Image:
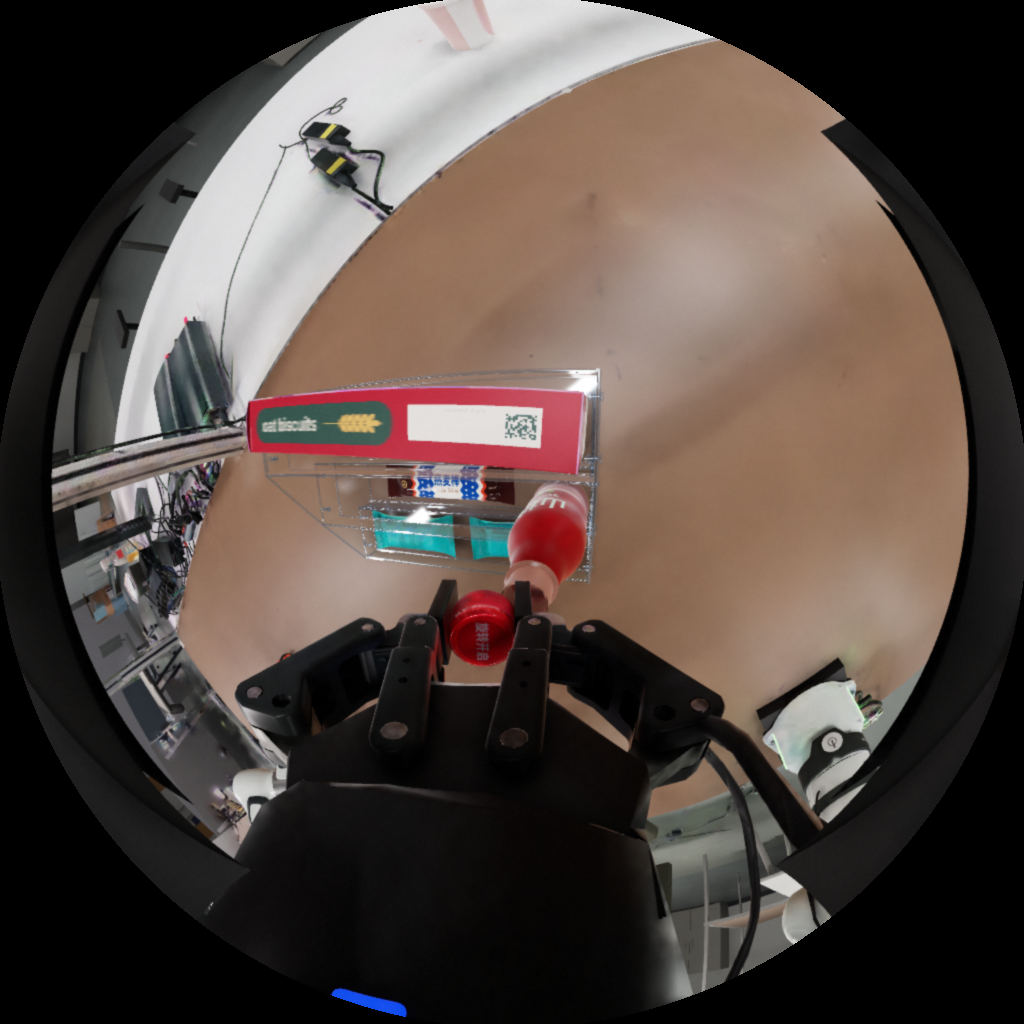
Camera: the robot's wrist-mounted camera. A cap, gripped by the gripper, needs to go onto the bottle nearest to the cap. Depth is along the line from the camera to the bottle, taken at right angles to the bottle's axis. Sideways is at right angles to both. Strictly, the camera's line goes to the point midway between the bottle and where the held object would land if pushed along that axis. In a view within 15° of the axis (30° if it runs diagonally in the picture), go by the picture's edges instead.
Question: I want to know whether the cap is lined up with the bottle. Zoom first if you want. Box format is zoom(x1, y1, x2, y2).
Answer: zoom(420, 520, 570, 670)
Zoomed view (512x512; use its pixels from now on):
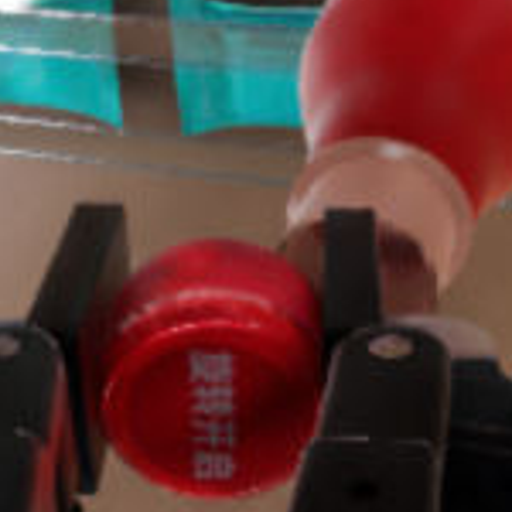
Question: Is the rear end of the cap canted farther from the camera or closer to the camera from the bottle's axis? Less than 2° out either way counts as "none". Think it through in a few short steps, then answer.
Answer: Leading end at (220, 333)
10 mm back along its center line: (216, 374)
If it were straight, that would be at (195, 377)
The difference has a component of 9.8 px closer to the camera
At about 6.23 px/mm, that's 9.8 / 6.23 = 1.6 mm
Its rear end leans asin(1.6 / 10) = 9° that way, so its leading end points farther from the camera
=> Closer
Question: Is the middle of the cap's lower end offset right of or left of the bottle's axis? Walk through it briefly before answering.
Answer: Leading end at (220, 333), bottle at (354, 284)
Gap along the axis ≈ 19.1 mm
Pushed straight on, it lands at (261, 260)
Its miss has a component of 94.8 px left
Scale that way ≈ 7.14 px/mm
Offset = 94.8 / 7.14 = 13.3 mm
=> Left
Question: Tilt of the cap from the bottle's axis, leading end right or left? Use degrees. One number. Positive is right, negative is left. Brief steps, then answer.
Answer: Leading end at (220, 333)
10 mm back along its center line: (216, 374)
If it were straight, that would be at (195, 377)
The difference has a component of 17.8 px right
At about 8.31 px/mm, that's 17.8 / 8.31 = 2.1 mm
Its rear end leans asin(2.1 / 10) = 12° that way, so its leading end points left
=> -12
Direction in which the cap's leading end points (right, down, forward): [-0.02, -0.23, 0.97]
